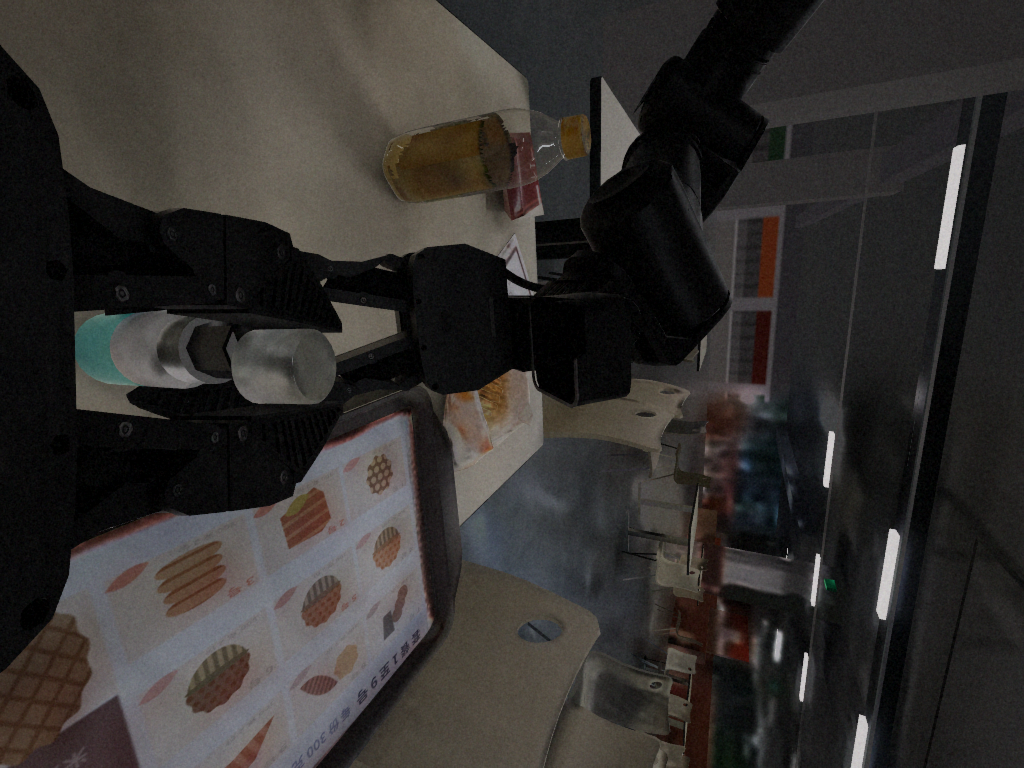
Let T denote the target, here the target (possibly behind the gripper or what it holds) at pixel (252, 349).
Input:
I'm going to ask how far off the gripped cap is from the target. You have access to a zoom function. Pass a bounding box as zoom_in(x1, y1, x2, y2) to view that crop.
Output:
zoom_in(200, 280, 370, 450)
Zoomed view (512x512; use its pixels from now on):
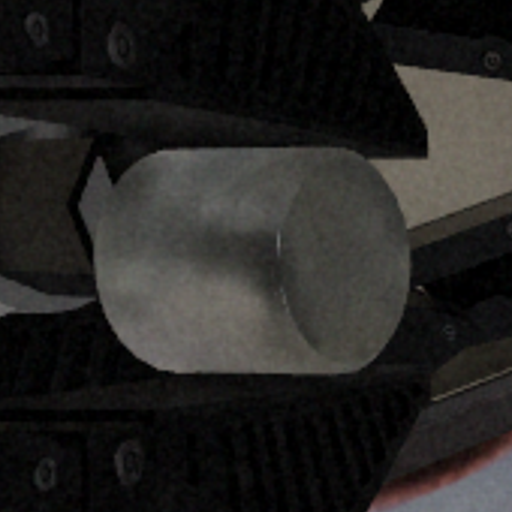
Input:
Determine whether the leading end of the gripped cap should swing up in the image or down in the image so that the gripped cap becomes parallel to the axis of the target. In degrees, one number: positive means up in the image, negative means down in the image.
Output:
1
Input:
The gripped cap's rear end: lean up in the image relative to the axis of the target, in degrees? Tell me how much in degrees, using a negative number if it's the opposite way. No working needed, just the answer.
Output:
1
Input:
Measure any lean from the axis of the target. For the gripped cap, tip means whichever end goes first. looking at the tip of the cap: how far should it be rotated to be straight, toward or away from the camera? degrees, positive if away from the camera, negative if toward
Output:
+13°
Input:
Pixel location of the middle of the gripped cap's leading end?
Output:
(183, 261)
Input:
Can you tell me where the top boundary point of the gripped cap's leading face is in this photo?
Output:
(180, 149)
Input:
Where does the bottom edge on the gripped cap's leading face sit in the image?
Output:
(186, 372)
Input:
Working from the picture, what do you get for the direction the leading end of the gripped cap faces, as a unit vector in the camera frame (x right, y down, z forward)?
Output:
[-0.98, -0.01, 0.22]
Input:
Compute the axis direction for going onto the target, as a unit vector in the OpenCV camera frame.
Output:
[-0.91, -0.03, 0.42]
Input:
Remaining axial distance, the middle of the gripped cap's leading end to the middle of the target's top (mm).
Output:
5.2 mm
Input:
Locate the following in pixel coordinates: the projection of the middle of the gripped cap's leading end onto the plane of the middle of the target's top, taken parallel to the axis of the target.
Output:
(157, 260)
